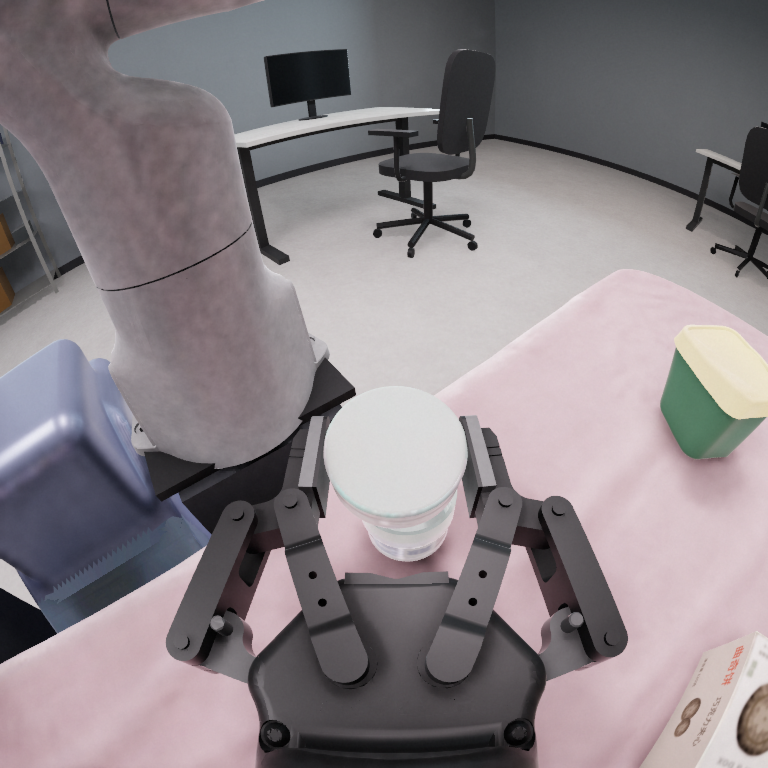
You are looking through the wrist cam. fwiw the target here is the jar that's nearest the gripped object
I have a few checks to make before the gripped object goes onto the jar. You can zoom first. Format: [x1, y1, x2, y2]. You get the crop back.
[260, 340, 530, 610]
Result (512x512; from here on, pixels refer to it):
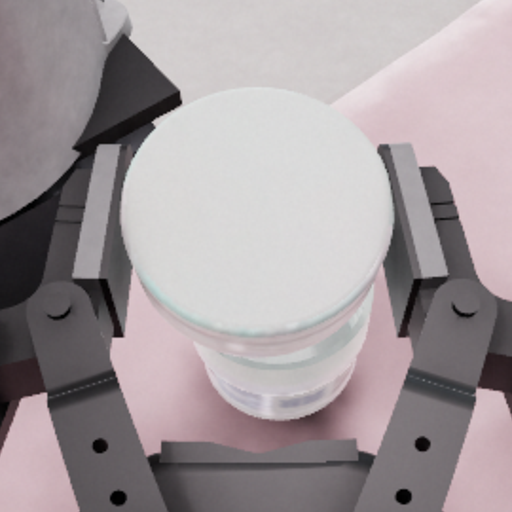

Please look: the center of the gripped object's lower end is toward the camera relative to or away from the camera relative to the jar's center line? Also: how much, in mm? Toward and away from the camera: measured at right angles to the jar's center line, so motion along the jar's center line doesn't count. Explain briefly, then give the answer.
Leading end at [256, 237], jar at [277, 282]
Gap along the axis ≈ 32.8 mm
Pushed straight on, it lands at [261, 306]
Its miss has a component of 23.5 px toward the camera
Scale that way ≈ 3.29 px/mm
Offset = 23.5 / 3.29 = 7.1 mm
So: toward, 7.1 mm

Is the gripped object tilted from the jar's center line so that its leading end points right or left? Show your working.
Leading end at [256, 237]
20 mm back along its center line: [257, 199]
If it were straight, that would be at [253, 182]
The difference has a component of 3.4 px right
At about 4.98 px/mm, that's 3.4 / 4.98 = 0.7 mm
Its upper end leans asin(0.7 / 20) = 2° that way, so its leading end points left
So: left

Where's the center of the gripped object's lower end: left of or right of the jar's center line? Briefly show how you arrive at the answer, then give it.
Leading end at [256, 237], jar at [277, 282]
Gap along the axis ≈ 32.8 mm
Pushed straight on, it lands at [261, 306]
Its miss has a component of 17.4 px left
Scale that way ≈ 3.83 px/mm
Offset = 17.4 / 3.83 = 4.5 mm
So: left

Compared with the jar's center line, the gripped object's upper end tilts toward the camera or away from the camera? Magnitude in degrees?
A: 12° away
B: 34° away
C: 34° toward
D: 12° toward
D

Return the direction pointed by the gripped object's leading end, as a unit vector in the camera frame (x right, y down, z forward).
[0.02, 0.56, 0.83]

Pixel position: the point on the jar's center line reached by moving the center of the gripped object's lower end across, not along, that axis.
[275, 210]
